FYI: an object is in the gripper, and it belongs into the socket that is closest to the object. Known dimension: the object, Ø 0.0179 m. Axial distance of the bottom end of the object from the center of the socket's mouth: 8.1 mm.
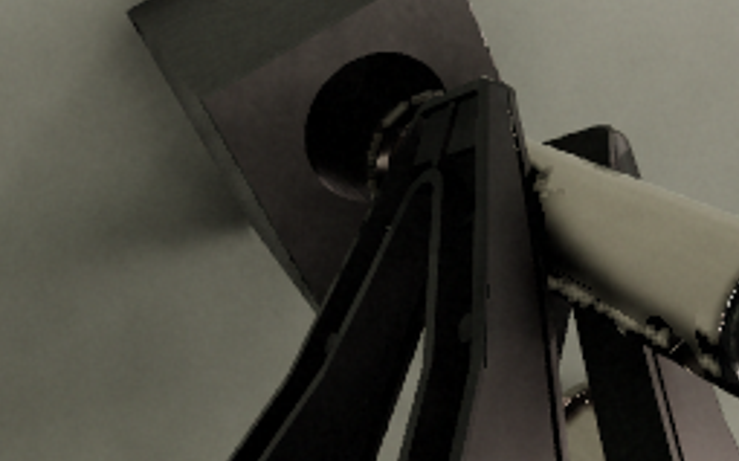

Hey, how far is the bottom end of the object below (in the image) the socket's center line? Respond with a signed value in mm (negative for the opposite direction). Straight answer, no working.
+2

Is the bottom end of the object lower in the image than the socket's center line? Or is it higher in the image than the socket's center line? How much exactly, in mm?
Lower, 2 mm

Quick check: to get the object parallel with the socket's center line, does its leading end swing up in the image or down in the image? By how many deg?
Up, 7 degrees

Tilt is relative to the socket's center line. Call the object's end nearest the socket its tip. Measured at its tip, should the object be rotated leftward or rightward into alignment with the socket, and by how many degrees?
Rightward, 3°

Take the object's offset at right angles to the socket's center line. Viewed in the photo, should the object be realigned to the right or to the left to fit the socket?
Left

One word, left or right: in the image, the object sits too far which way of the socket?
right

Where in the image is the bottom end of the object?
[426, 159]

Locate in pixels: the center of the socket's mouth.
[379, 128]

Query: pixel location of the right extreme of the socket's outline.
[450, 117]

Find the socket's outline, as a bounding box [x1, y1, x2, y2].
[304, 52, 450, 201]

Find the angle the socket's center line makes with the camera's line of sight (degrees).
29 degrees

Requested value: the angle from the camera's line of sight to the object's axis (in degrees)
30 degrees

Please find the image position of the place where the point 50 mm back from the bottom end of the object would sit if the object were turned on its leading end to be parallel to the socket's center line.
[651, 343]

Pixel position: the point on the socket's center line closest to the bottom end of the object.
[403, 148]

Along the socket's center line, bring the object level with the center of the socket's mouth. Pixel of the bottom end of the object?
[401, 138]

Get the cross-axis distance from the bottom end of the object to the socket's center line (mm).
4 mm
